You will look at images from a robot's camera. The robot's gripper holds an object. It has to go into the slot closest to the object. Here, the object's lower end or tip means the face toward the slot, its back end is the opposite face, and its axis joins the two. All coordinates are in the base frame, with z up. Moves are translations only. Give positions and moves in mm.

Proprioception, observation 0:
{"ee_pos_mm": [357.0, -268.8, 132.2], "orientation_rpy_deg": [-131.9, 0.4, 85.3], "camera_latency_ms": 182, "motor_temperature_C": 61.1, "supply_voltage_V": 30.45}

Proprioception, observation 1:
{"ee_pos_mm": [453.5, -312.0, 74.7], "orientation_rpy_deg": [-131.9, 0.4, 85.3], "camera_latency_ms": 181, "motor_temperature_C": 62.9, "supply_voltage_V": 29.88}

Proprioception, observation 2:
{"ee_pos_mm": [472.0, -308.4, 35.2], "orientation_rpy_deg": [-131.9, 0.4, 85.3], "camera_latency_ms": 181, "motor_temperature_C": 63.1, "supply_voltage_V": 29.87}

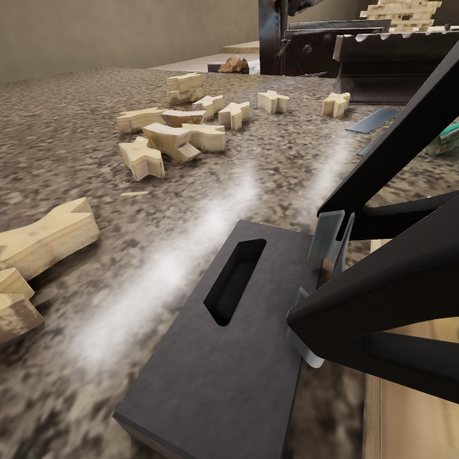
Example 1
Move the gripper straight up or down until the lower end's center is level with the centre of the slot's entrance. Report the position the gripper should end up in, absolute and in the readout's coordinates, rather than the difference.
[472.0, -308.4, 32.5]
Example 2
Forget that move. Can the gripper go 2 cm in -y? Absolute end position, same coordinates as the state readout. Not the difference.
[472.0, -328.4, 35.2]
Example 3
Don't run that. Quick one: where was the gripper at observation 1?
[453.5, -312.0, 74.7]
